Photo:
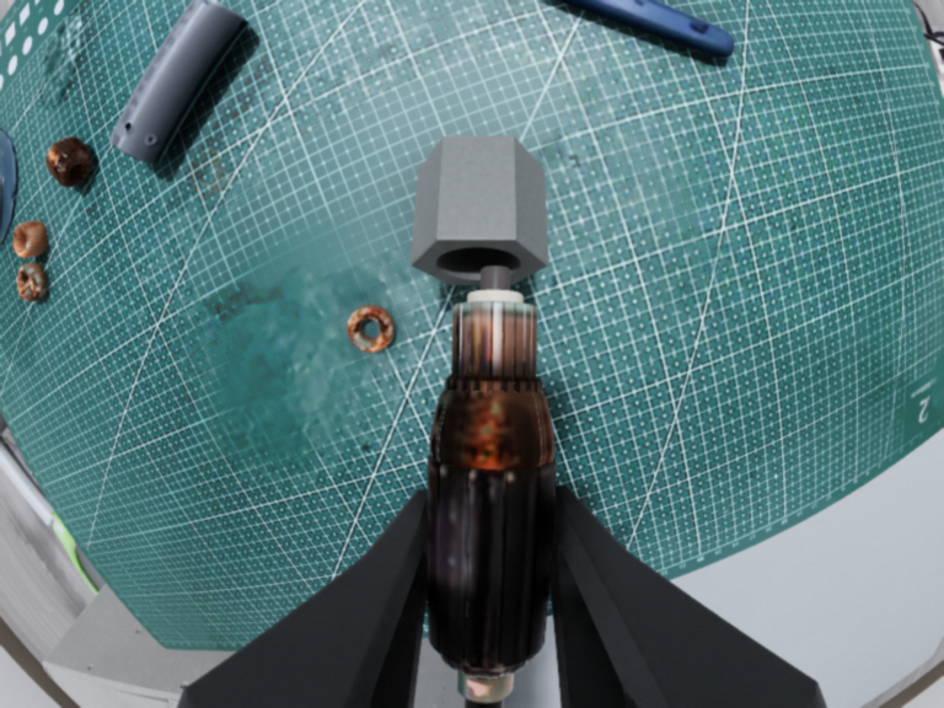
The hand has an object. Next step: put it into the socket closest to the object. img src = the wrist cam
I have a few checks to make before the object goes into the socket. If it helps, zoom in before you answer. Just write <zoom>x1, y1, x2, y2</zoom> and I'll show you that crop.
<zoom>350, 160, 790, 600</zoom>
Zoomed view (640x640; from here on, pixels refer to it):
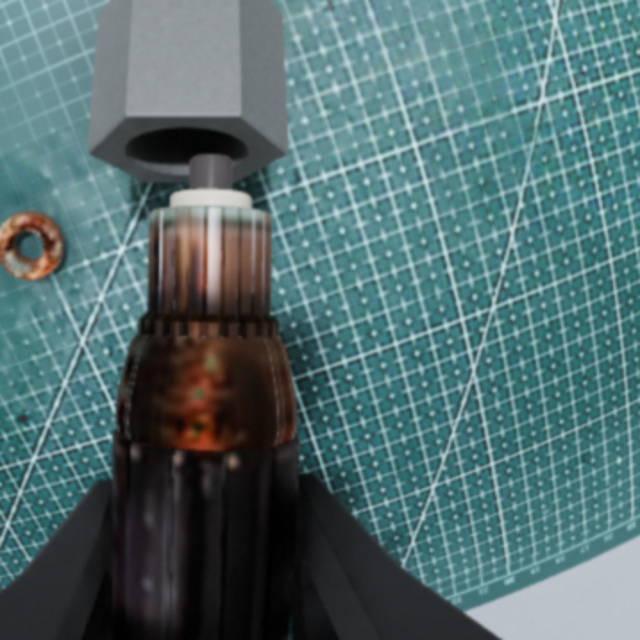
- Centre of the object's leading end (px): [211, 157]
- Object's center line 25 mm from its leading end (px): [209, 316]
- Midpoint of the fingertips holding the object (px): [203, 504]
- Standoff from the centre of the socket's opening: 2.5 mm
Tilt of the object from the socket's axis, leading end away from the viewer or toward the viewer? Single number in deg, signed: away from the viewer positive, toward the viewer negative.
-9
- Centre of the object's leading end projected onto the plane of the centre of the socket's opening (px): [211, 143]
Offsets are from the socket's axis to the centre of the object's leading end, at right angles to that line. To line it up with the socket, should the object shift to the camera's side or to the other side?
the other side
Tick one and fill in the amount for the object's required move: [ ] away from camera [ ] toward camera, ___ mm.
Away from camera, 4.4 mm
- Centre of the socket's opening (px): [187, 153]
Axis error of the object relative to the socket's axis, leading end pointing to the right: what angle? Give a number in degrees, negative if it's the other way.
0
